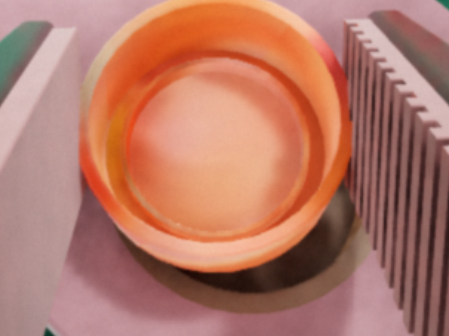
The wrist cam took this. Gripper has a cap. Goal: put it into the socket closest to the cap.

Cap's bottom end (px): (214, 153)
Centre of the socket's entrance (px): (248, 168)
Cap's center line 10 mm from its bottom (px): (216, 128)
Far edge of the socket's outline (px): (281, 59)
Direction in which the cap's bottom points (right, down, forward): [0.00, 0.30, 0.95]
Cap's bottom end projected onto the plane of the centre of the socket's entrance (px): (213, 160)
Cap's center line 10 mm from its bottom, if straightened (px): (221, 127)
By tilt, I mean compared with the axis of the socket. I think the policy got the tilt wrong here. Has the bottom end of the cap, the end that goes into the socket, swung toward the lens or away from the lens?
away
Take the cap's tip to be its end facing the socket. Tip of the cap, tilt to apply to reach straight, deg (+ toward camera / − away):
2°
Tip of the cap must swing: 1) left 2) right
1
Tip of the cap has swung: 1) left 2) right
2
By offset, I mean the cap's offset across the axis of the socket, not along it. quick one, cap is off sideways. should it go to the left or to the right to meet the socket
to the right
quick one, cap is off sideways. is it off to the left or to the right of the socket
to the left
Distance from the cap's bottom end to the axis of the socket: 5 mm
